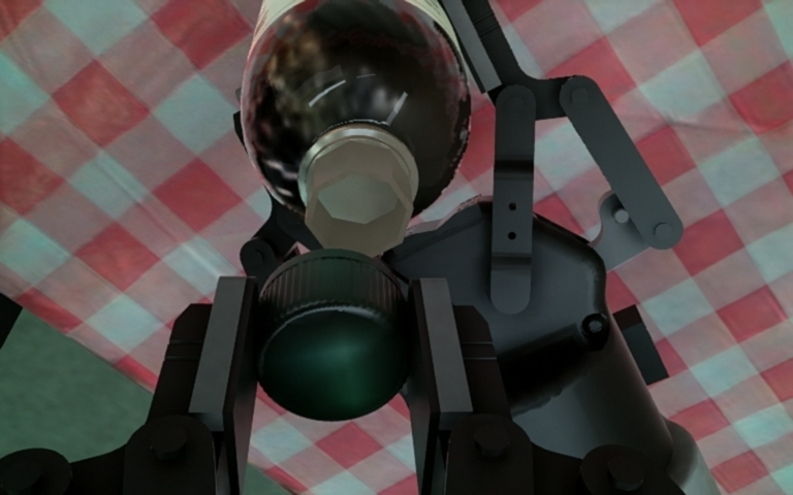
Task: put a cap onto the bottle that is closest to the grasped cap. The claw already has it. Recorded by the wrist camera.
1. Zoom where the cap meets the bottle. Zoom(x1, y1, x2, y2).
zoom(170, 90, 510, 430)
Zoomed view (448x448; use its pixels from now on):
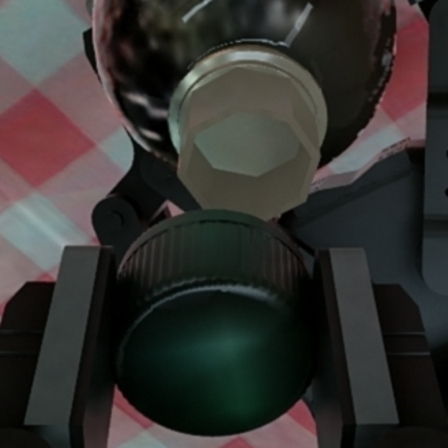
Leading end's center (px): (214, 291)
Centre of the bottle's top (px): (248, 166)
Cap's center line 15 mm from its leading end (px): (213, 353)
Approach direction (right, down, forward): [-0.05, -0.56, 0.82]
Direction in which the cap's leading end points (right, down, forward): [-0.06, -0.51, 0.86]
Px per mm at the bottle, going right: 5.9
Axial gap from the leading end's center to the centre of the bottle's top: 26.5 mm
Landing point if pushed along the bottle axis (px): (217, 195)
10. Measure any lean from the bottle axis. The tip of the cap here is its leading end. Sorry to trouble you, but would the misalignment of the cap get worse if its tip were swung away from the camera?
Yes
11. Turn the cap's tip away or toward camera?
toward
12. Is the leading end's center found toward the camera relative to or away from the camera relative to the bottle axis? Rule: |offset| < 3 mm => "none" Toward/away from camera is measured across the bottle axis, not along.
Away
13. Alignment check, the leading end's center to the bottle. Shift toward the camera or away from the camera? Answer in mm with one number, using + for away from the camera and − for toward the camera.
-6.0
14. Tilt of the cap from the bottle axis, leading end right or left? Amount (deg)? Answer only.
Left, 1 degree
